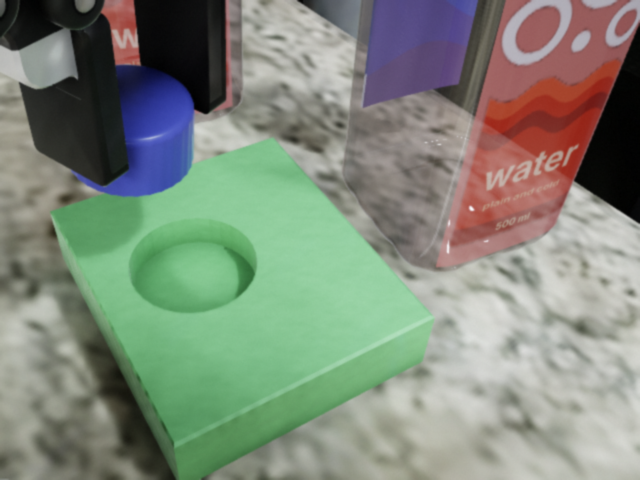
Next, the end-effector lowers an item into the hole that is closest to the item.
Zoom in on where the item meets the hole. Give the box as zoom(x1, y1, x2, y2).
zoom(0, 0, 360, 360)
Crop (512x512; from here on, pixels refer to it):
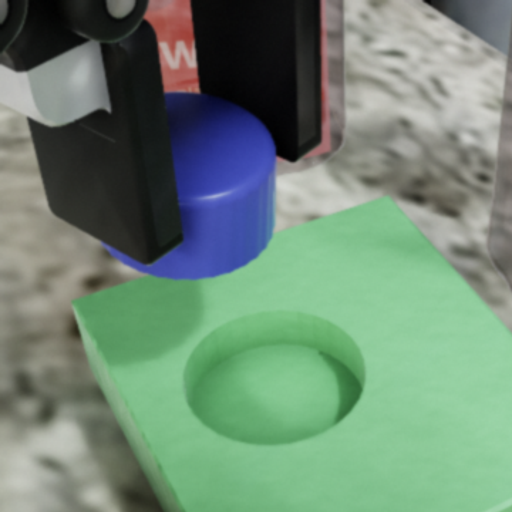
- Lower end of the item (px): [186, 217]
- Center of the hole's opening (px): [275, 373]
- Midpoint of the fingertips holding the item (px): [194, 180]
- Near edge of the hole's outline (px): [286, 443]
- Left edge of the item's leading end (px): [93, 220]
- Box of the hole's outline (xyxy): [182, 310, 365, 444]
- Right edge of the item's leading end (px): [274, 215]
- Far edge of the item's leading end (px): [181, 161]
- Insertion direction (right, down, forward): [-0.06, 0.69, 0.72]
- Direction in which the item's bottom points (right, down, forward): [-0.17, 0.66, 0.73]

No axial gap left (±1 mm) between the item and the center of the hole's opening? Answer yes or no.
No
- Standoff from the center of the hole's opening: 30.5 mm
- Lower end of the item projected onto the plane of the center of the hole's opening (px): [206, 338]

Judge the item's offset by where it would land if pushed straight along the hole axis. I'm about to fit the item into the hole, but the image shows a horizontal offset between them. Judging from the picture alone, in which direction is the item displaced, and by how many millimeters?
Left, 12.2 mm.

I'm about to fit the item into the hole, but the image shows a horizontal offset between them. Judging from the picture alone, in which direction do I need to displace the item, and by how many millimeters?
Right, 12.2 mm.

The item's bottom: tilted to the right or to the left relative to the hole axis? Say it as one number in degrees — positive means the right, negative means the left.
-5.9

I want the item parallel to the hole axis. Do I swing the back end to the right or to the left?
Left

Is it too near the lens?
No

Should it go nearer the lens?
Yes

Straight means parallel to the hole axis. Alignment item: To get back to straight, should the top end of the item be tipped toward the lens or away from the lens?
The top end should be tipped 3.2° away from the lens.

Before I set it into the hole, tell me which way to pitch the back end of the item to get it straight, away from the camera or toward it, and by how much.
Away from the camera by 3.2°
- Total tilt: 6.7°
